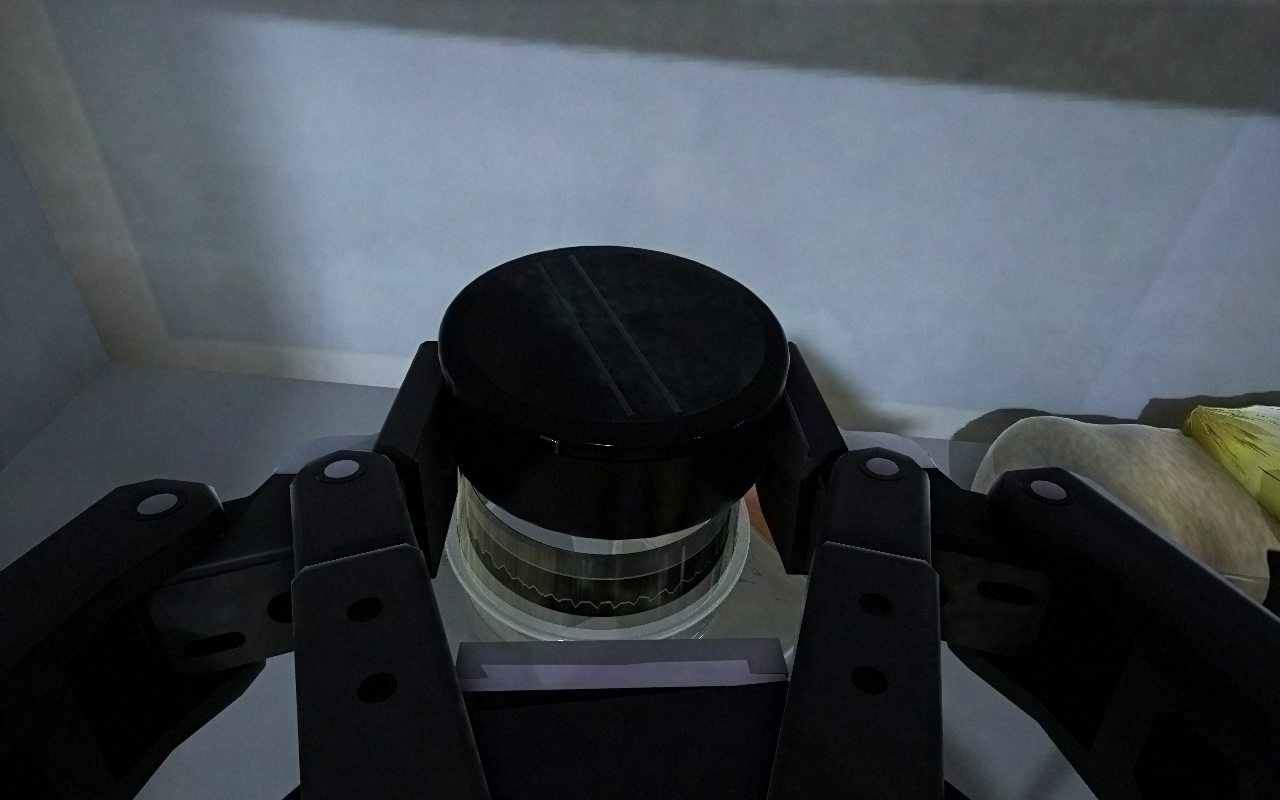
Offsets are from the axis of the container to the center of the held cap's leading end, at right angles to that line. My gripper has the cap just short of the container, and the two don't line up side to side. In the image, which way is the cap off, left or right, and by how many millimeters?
Right, 1 mm
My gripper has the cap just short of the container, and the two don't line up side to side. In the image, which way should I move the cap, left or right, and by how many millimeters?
Left, 1 mm
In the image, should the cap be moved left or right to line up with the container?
Left
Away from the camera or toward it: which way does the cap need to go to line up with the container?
toward
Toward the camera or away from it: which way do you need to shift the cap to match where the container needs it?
Toward
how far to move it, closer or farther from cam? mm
closer, 4 mm
